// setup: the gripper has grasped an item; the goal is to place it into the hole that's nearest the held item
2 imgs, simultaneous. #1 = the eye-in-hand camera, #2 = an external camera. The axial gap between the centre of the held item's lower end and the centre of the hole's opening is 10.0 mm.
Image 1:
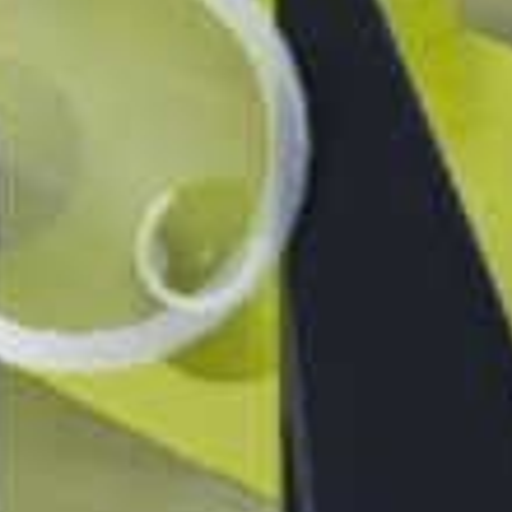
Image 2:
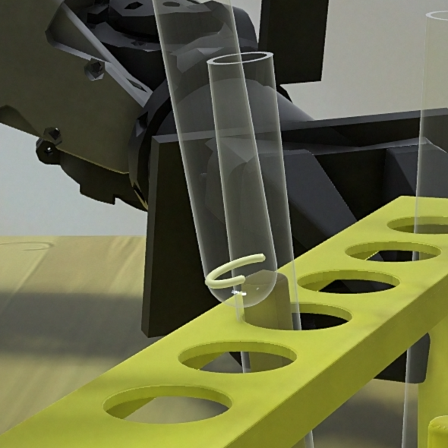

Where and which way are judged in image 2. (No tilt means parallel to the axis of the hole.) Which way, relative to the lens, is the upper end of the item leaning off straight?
Toward the lens

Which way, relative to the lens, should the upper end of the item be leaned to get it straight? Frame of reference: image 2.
Away from the lens

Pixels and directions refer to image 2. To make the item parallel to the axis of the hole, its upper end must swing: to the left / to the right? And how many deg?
9 deg right

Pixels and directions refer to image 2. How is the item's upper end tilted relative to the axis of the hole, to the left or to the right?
left

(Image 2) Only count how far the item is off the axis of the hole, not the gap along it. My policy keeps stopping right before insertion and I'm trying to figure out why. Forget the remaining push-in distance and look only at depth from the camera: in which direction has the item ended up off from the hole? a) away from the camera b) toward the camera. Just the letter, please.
a

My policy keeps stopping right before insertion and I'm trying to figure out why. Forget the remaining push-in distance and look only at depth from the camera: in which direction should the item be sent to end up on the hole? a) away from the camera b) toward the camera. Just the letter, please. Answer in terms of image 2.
b

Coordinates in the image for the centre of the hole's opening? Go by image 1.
[233, 278]

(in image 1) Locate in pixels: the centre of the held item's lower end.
[204, 243]

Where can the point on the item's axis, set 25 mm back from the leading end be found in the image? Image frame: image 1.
[196, 237]

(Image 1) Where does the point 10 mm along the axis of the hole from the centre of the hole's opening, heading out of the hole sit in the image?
[220, 262]

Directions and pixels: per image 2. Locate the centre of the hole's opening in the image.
[237, 356]

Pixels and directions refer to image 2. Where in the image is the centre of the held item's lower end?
[246, 304]

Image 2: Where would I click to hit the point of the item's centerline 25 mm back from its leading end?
[225, 183]

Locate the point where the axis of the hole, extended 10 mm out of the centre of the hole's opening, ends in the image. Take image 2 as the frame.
[237, 306]

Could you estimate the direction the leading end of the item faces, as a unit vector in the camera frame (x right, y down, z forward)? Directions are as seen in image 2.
[0.19, 0.91, 0.36]

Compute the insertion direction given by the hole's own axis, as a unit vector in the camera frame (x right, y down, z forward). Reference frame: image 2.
[0.02, 0.97, 0.24]

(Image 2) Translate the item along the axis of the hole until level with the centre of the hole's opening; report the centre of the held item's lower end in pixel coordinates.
[247, 353]

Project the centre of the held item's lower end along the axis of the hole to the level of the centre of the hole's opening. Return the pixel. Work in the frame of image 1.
[218, 261]
